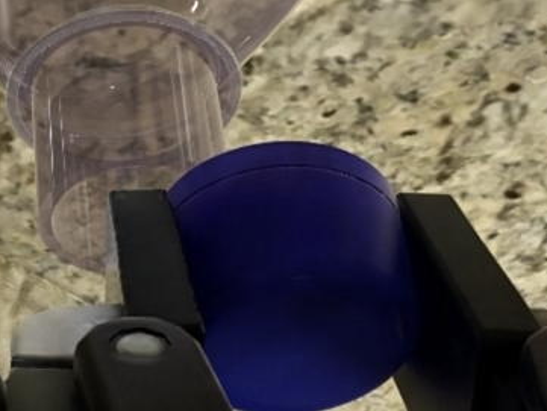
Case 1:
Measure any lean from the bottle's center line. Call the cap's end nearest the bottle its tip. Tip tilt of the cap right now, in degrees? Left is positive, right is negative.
-1.6°
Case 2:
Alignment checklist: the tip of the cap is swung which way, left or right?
right
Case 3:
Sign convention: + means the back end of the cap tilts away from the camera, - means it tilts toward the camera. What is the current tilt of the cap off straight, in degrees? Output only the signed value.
-4.3
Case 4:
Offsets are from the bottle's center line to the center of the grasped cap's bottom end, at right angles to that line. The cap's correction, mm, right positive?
-16.7 mm
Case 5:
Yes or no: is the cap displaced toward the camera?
Yes
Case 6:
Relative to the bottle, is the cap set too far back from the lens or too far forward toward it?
Too far forward toward the lens, 0.7 mm.
